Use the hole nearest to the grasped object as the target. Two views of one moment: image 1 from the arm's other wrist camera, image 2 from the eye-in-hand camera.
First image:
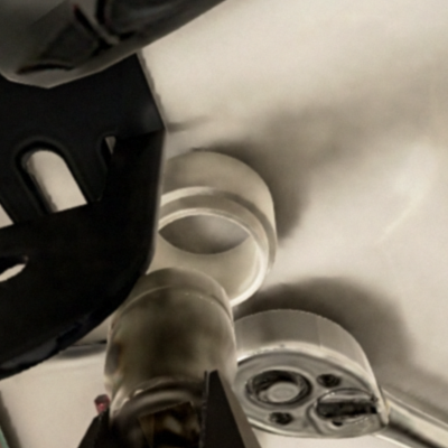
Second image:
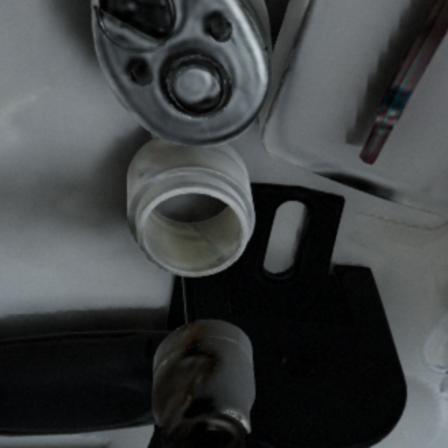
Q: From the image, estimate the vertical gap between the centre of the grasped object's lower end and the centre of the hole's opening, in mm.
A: 28 mm

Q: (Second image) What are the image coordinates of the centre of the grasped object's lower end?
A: [202, 355]

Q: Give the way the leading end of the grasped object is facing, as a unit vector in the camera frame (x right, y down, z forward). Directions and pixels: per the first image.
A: [-0.07, -0.67, 0.74]

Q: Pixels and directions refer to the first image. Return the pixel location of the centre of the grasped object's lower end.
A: [171, 321]

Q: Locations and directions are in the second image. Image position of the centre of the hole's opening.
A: [192, 234]

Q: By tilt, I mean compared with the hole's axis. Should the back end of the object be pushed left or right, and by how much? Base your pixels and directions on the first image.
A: Left, 4°

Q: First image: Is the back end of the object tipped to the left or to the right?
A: right

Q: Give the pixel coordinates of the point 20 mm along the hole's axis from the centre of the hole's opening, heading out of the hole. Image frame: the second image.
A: [200, 293]

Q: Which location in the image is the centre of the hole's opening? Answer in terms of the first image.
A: [203, 262]

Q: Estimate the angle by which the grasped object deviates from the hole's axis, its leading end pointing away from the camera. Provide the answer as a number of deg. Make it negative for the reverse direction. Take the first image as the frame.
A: 0

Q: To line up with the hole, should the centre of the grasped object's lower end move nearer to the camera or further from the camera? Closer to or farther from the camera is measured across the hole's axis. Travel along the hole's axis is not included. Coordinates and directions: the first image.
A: Further

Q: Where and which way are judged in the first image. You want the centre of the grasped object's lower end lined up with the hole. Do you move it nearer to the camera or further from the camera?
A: Further

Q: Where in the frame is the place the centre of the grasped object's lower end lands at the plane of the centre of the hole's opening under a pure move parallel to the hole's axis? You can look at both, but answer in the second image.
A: [192, 270]

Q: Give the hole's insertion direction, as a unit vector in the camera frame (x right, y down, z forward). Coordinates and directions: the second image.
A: [-0.12, -0.67, 0.73]

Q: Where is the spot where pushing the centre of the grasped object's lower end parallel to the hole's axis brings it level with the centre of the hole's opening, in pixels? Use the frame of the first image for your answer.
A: [178, 222]

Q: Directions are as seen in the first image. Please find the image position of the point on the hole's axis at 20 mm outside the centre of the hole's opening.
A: [201, 332]

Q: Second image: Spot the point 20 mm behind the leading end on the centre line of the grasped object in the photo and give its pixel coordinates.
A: [203, 428]

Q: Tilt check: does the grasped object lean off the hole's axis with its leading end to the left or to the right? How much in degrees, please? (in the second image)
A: Right, 4°

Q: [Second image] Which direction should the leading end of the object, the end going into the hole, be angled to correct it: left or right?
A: left

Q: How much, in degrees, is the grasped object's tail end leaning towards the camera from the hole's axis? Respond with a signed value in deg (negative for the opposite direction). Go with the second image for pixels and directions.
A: 2

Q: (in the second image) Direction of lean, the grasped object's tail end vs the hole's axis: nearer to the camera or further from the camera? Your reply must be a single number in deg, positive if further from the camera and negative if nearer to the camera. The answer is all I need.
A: -2
